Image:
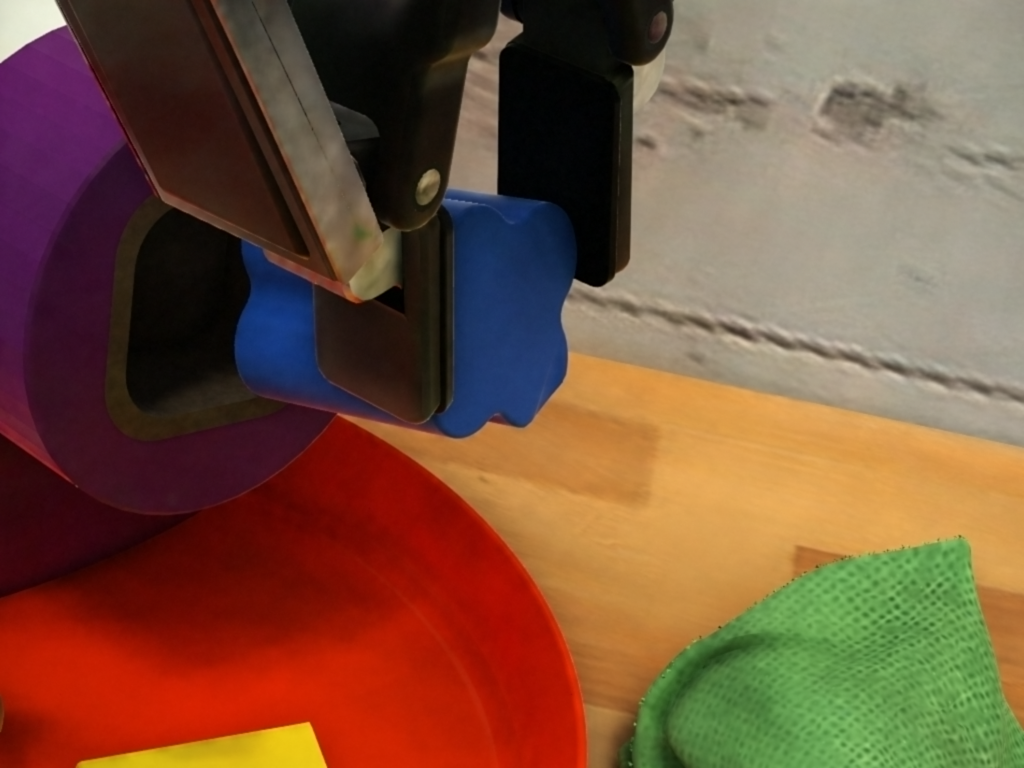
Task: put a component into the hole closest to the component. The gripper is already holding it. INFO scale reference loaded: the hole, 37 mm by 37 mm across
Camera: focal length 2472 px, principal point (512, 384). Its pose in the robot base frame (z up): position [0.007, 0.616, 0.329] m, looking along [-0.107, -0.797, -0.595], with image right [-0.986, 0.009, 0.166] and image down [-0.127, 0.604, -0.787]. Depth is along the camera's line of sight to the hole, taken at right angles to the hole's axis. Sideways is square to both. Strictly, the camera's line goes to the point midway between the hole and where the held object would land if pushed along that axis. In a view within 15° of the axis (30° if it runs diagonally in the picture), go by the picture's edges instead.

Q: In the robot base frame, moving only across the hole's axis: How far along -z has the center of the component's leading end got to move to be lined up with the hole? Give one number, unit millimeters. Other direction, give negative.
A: 1
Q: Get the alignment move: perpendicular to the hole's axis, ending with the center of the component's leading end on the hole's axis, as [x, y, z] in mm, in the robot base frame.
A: [9.5, 8.8, -1.4]
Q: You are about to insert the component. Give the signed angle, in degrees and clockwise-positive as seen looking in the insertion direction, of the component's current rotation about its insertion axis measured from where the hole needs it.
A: +8°
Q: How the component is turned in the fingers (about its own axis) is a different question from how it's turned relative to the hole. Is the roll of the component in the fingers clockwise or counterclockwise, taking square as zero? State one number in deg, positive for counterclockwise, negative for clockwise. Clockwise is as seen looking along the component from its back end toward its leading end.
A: -26
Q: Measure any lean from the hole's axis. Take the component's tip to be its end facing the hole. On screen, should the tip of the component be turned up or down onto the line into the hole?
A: up
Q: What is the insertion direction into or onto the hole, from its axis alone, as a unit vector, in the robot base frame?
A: [0.65, -0.74, -0.20]
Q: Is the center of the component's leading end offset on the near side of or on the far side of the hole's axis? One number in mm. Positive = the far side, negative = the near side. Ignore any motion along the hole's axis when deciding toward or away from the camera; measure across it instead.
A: 9
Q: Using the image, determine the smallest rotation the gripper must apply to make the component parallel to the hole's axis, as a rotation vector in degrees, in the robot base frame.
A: [-9, -5, -11]
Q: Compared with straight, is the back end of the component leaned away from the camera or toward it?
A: Away from the camera
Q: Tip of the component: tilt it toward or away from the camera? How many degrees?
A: Away, 3°
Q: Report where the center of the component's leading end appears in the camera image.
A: (310, 284)
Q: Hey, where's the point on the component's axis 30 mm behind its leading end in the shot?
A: (456, 310)
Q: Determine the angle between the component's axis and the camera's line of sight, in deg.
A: 50°
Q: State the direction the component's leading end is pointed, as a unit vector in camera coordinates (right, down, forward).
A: [-0.80, -0.16, 0.58]
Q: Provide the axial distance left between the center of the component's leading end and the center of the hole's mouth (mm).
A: 6 mm
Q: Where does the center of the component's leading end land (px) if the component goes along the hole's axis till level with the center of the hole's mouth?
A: (288, 272)
